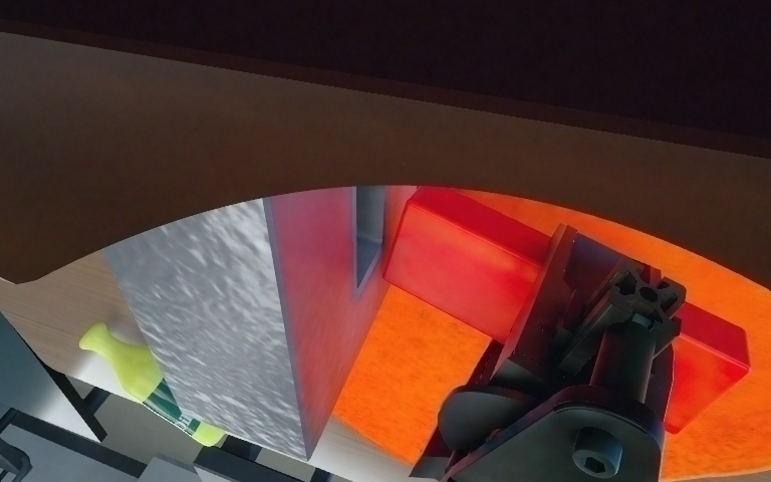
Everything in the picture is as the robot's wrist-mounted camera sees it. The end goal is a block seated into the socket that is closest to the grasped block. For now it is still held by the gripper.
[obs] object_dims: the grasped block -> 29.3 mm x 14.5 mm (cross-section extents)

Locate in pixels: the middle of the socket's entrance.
(371, 216)
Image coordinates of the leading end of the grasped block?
(402, 229)
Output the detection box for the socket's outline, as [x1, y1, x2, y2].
[356, 136, 386, 290]
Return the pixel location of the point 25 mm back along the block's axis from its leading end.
(484, 270)
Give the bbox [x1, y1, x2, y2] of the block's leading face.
[379, 175, 427, 279]
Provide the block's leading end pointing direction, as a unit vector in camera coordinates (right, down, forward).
[-0.87, -0.45, 0.20]
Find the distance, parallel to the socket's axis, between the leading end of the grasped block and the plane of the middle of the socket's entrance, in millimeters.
3.8 mm
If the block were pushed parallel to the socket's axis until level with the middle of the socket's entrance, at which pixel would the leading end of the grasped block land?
(389, 225)
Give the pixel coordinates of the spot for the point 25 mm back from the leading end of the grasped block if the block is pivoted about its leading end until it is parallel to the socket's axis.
(491, 252)
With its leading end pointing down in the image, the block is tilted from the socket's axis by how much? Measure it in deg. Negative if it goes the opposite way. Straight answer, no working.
-12
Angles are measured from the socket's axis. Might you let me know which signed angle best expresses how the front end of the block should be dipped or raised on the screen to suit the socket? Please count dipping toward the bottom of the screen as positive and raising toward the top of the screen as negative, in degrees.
+12°
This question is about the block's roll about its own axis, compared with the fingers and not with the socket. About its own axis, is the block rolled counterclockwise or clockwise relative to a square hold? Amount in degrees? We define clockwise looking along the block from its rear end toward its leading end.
8° clockwise
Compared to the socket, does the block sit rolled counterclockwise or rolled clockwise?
Clockwise
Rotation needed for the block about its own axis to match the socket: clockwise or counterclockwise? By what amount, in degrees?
8° counterclockwise
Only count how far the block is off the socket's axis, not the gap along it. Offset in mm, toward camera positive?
-22.4 mm
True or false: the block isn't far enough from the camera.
False
